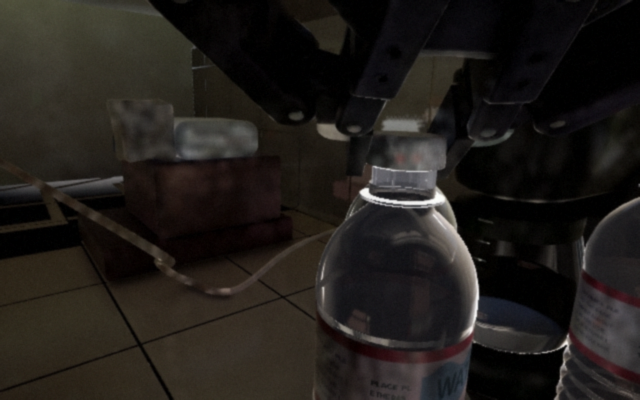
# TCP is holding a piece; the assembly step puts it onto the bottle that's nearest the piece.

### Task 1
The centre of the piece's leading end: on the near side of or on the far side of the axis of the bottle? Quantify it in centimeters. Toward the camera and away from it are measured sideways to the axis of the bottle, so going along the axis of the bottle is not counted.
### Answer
Unclear from this view: somewhere between 0.40 cm to the near side and 0.70 cm to the far side. A closer look or another angle would help.
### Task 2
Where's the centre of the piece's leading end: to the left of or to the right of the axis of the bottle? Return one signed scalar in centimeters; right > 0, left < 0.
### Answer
-0.01
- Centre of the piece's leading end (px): (403, 164)
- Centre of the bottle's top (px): (403, 166)
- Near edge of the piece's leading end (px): (403, 170)
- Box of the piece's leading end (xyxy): [363, 158, 444, 171]
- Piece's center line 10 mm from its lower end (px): (406, 137)
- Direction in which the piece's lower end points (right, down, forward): [-0.04, 0.97, 0.25]
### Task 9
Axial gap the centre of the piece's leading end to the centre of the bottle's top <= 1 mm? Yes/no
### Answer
Yes
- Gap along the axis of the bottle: 0.09 cm
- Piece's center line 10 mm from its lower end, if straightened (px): (405, 137)
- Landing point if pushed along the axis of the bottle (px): (403, 166)
